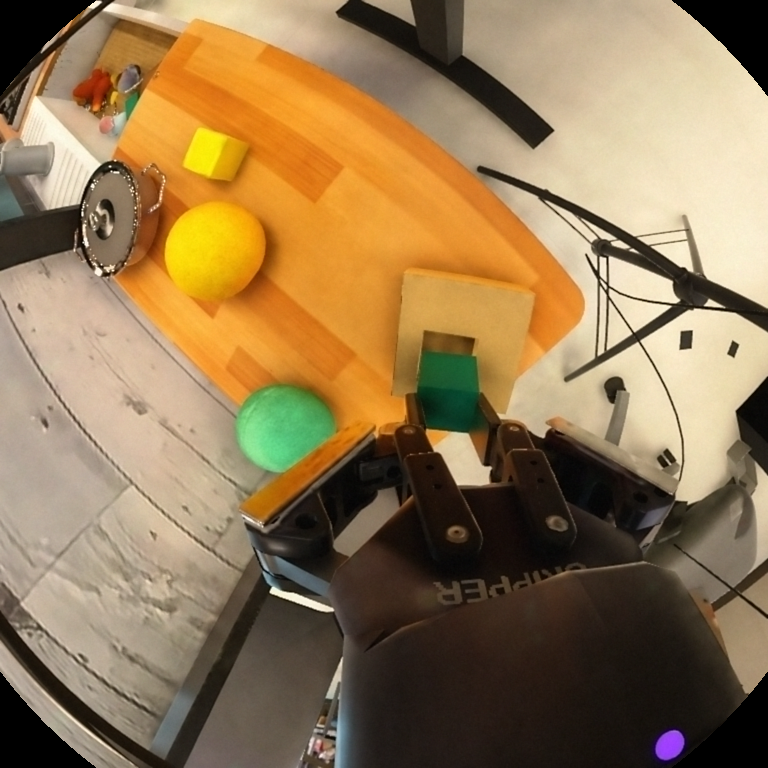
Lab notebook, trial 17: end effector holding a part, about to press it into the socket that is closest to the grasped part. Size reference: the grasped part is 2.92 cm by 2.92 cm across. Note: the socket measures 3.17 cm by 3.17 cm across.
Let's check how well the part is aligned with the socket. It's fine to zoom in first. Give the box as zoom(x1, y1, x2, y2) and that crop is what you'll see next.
zoom(410, 310, 540, 440)
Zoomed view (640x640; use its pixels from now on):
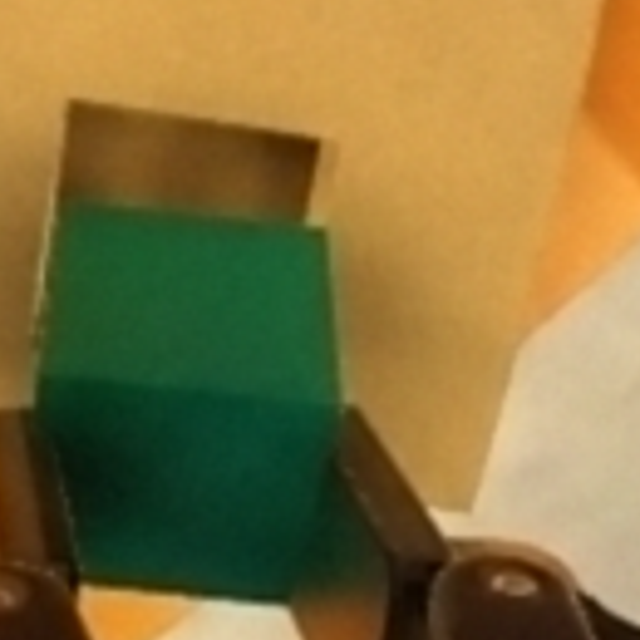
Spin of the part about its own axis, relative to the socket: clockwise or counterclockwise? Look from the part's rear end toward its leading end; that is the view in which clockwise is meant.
Counterclockwise
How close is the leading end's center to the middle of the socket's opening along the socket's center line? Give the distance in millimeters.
7 mm
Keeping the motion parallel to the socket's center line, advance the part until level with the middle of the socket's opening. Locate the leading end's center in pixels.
(181, 292)
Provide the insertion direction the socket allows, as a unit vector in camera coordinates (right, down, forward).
[0.18, -0.43, 0.88]
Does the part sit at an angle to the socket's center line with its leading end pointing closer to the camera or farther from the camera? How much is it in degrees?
Closer, 14°
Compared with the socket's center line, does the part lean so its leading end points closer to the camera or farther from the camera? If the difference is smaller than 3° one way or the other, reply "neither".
Closer
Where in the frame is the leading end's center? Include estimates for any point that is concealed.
(180, 317)
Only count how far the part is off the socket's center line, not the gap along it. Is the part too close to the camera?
No.
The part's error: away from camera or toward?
Away from the camera.
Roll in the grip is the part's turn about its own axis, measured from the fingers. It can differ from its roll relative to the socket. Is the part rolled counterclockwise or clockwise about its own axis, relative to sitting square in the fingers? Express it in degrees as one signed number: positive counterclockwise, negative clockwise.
0
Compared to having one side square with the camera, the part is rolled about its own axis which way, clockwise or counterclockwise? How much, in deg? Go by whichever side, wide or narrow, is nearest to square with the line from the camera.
Clockwise, 5°
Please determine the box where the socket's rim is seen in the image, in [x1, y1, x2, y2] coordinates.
[28, 96, 342, 392]
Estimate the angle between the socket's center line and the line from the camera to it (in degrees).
22°
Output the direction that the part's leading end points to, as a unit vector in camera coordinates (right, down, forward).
[0.17, -0.64, 0.75]
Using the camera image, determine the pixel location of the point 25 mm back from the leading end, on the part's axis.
(174, 470)
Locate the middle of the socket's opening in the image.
(181, 248)
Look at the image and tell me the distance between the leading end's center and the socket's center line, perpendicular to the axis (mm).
5 mm
